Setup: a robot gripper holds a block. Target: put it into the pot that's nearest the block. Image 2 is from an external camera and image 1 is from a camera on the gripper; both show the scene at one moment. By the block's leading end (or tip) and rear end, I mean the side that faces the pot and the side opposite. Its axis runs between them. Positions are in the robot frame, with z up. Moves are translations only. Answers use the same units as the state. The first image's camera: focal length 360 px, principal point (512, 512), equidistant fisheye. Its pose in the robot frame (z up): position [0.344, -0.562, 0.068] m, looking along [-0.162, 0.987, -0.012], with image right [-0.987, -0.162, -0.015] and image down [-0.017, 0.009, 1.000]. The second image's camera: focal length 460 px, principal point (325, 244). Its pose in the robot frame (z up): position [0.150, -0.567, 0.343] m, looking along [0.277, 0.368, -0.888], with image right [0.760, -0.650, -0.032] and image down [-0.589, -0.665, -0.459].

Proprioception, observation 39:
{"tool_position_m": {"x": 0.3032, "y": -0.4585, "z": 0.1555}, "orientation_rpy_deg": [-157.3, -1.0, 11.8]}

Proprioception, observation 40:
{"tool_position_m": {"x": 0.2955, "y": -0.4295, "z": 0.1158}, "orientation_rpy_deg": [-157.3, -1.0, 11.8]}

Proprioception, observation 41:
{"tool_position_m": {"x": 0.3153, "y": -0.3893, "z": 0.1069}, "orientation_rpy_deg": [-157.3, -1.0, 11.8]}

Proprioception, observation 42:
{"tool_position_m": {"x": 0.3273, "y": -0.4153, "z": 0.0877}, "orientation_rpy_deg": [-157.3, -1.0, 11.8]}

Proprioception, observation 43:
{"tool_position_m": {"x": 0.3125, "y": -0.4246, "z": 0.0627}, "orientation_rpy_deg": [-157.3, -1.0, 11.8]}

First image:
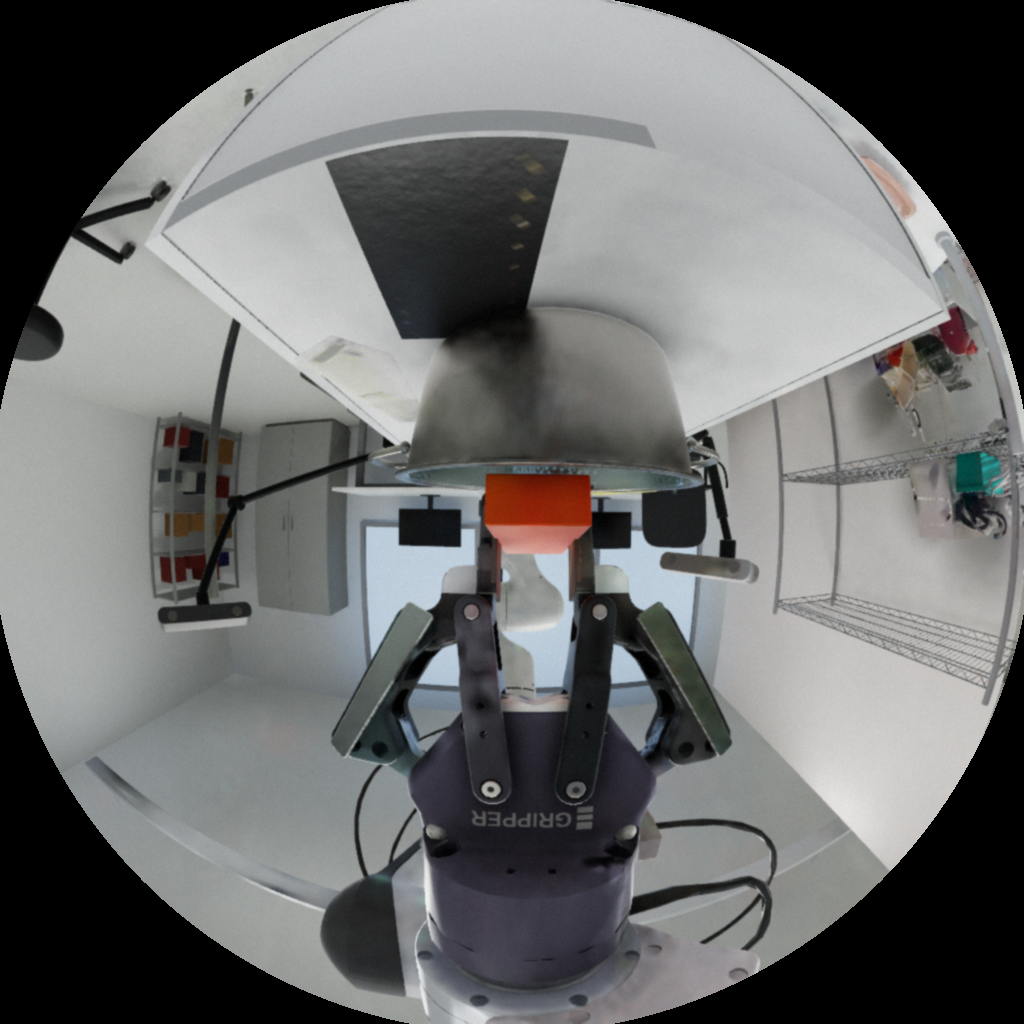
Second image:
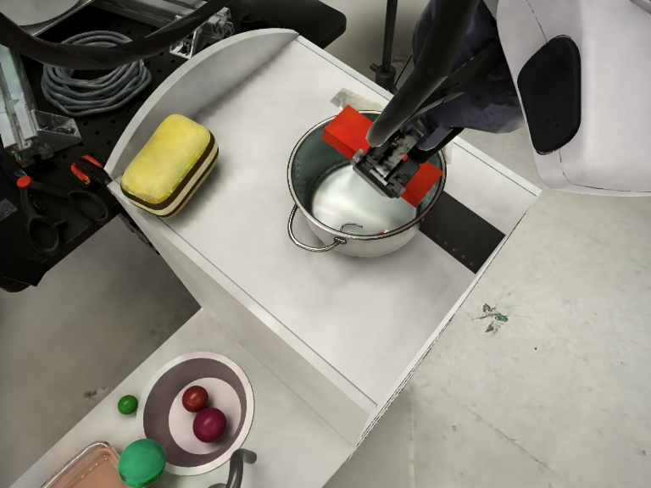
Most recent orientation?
[-157.3, -1.0, 11.8]
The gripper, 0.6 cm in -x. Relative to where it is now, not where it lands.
{"x": -0.0060, "y": 0.0000, "z": 0.0000}
